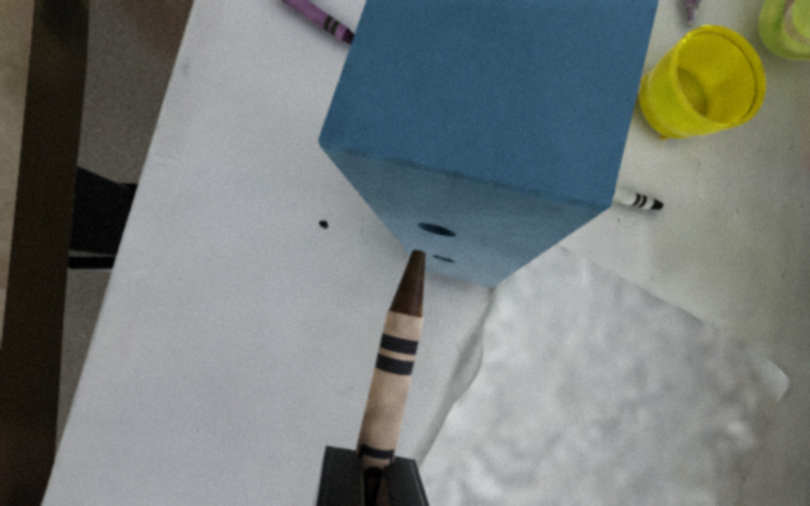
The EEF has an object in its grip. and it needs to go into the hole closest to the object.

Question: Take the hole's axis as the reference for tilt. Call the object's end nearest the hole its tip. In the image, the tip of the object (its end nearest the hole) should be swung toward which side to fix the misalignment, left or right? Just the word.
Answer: right
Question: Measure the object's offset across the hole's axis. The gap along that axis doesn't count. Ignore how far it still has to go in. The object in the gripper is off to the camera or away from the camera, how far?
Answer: To the camera, 8.1 mm.
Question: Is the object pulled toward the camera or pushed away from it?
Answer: pulled
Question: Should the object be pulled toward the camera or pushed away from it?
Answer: pushed
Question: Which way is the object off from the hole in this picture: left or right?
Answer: left
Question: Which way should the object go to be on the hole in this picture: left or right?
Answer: right
